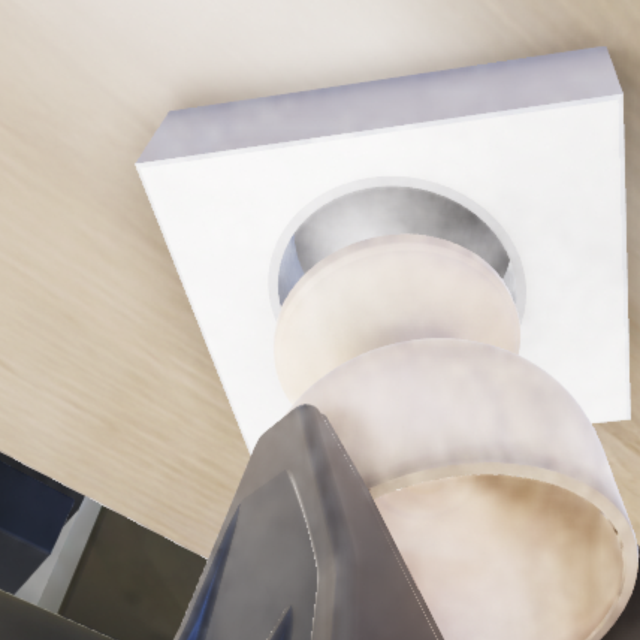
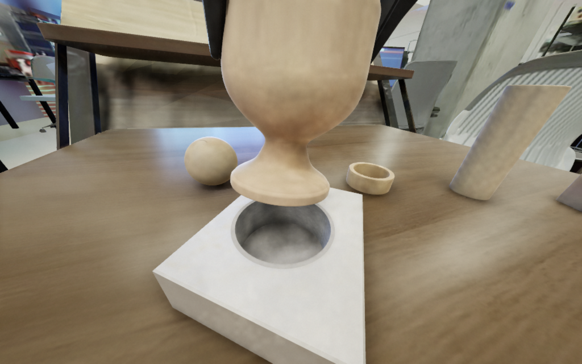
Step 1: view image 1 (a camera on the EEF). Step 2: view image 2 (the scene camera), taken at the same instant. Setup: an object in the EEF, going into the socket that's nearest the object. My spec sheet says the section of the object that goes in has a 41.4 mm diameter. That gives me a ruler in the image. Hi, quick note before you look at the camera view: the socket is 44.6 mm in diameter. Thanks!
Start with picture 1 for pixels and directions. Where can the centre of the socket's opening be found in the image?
(397, 297)

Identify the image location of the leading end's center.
(397, 343)

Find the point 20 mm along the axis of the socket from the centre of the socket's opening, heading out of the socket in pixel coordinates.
(390, 360)

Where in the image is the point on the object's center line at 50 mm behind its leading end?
(447, 560)

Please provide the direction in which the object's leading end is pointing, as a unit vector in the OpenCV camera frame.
[-0.17, -0.66, 0.73]

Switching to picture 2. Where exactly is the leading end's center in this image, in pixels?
(280, 183)

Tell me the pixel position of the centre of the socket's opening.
(283, 221)

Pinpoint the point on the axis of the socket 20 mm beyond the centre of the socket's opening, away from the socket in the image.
(285, 185)

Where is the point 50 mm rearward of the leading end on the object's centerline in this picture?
(298, 44)

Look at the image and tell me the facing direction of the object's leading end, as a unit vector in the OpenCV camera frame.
[-0.14, 0.93, 0.33]

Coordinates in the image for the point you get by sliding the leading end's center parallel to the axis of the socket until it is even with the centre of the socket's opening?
(280, 217)

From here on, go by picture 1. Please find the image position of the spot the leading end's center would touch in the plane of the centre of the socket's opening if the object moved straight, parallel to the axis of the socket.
(403, 284)

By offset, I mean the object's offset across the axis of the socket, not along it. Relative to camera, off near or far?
Near

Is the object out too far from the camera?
No

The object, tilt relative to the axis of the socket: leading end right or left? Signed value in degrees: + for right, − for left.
-11

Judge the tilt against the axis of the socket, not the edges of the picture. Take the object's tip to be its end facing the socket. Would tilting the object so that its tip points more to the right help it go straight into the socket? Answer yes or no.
yes
